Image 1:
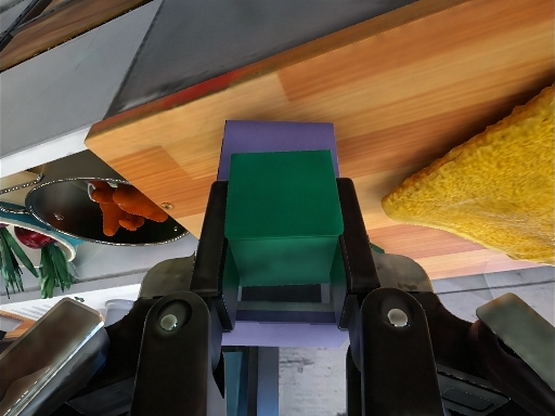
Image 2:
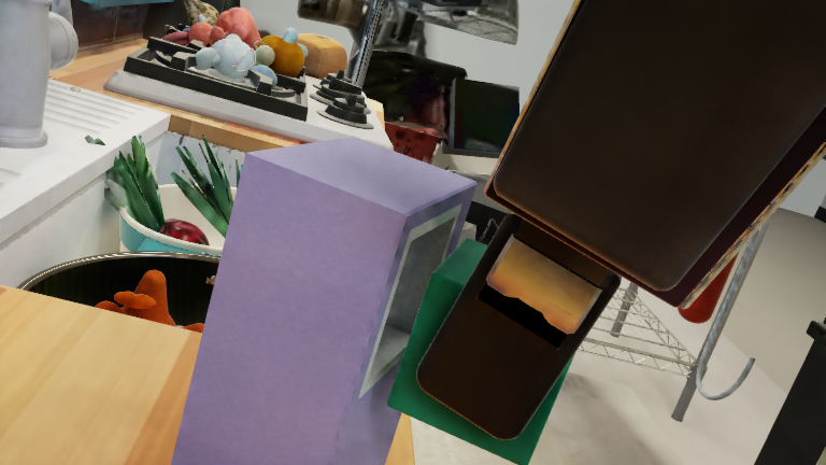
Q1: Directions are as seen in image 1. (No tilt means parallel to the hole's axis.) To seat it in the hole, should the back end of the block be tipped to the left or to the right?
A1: right
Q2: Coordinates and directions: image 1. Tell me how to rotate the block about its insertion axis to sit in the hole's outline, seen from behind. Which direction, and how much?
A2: Clockwise, 2 degrees
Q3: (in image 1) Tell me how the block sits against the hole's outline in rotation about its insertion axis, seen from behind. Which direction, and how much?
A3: Counterclockwise, 2 degrees
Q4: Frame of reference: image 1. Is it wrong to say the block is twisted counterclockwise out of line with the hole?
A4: No
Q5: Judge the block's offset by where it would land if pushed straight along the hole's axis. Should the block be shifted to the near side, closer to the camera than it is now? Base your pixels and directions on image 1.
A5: Yes
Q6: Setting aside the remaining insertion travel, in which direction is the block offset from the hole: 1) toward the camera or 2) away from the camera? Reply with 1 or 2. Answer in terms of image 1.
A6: 2
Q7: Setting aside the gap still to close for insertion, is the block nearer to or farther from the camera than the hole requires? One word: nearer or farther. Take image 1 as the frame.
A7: farther
